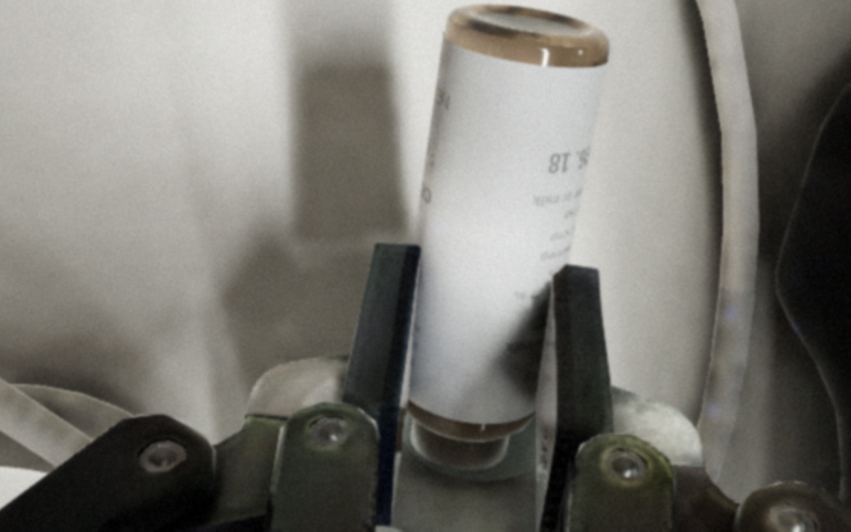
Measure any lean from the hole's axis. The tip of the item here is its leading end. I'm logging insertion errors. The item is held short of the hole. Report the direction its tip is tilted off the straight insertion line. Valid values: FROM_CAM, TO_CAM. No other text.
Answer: TO_CAM

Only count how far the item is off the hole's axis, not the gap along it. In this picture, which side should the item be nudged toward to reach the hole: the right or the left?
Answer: It should be nudged toward the right.

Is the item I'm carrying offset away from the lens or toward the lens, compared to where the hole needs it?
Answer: It's offset toward the lens.

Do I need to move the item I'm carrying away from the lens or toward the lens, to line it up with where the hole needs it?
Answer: I need to move it away from the lens.

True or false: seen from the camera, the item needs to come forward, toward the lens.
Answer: False

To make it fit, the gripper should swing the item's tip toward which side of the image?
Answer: Right
